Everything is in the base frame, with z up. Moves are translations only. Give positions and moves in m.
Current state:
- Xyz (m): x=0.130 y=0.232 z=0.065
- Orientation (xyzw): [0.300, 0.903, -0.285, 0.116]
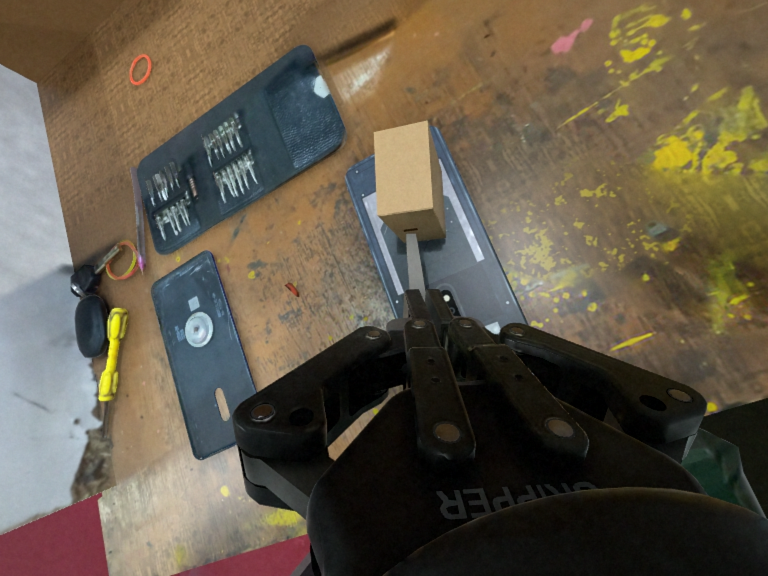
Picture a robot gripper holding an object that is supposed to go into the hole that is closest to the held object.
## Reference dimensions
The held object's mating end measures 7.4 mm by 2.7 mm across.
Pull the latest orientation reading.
[0.300, 0.903, -0.285, 0.116]
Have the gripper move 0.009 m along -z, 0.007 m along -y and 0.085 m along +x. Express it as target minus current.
x=0.085 y=-0.007 z=-0.009
